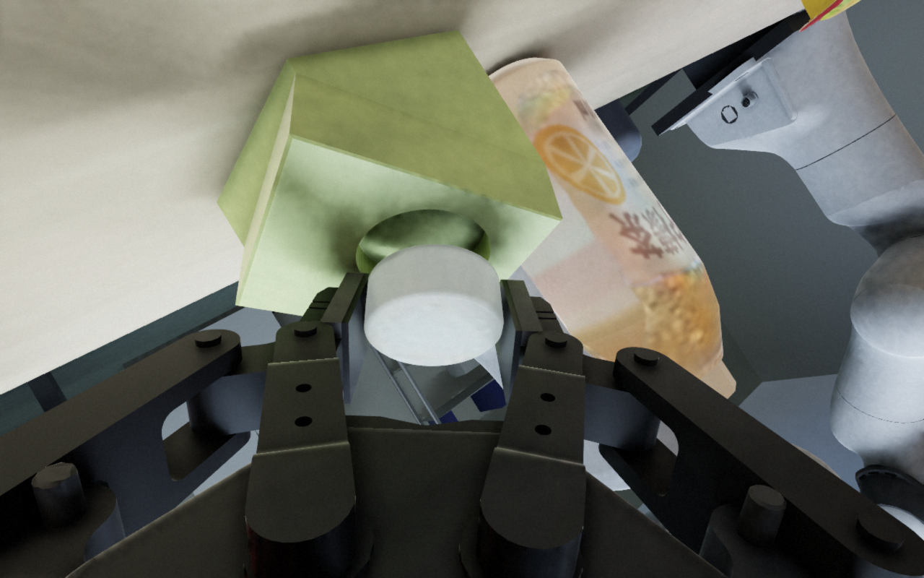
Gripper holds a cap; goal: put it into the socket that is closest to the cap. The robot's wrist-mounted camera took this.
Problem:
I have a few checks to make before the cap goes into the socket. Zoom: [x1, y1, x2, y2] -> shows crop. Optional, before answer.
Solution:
[340, 150, 580, 390]
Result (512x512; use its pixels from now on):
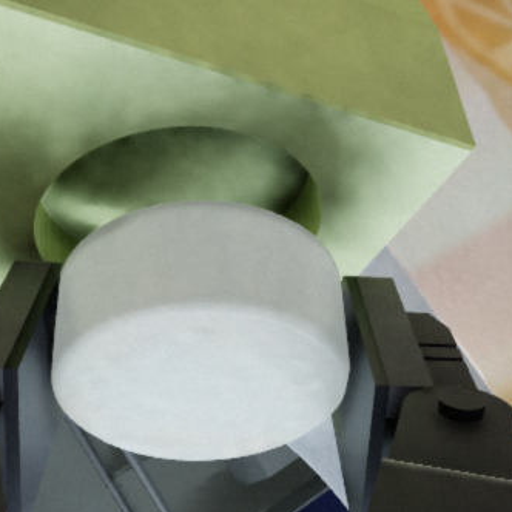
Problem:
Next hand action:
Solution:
Swing the cap's rear end 4.8° right, pivoting on its leading end. Move the cap 2 mm left and 4 mm towards the camera. Then push it straight in.
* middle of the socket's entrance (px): [179, 228]
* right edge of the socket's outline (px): [321, 213]
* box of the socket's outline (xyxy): [34, 126, 321, 311]
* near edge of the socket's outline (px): [167, 127]
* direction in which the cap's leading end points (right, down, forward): [-0.04, -0.80, 0.59]
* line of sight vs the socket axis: 50.6°
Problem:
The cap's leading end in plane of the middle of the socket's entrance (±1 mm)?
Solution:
no
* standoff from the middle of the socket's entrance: 8 mm
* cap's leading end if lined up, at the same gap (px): [184, 275]
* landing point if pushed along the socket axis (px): [194, 243]
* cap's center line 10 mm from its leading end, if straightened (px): [207, 350]
